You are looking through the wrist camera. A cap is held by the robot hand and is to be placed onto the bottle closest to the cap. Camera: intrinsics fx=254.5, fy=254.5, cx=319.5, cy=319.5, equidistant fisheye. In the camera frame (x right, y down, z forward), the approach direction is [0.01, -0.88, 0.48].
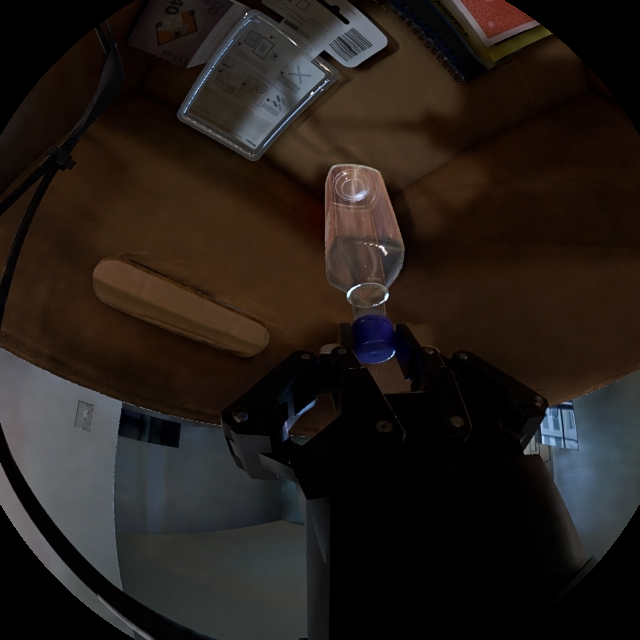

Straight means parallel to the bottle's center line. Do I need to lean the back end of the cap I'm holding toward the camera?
No.

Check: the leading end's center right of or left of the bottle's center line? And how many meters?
0.000 m

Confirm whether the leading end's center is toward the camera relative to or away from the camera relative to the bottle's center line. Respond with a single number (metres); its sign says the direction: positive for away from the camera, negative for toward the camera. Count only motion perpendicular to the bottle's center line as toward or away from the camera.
0.000
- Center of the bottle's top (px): x=370, y=317
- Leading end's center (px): x=371, y=327
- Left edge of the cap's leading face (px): x=350, y=329
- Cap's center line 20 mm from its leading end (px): x=374, y=351
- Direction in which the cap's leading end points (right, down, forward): [0.04, -0.77, 0.64]
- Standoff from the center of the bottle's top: 0.008 m
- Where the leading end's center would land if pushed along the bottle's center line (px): x=370, y=317
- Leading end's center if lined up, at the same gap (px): x=371, y=327
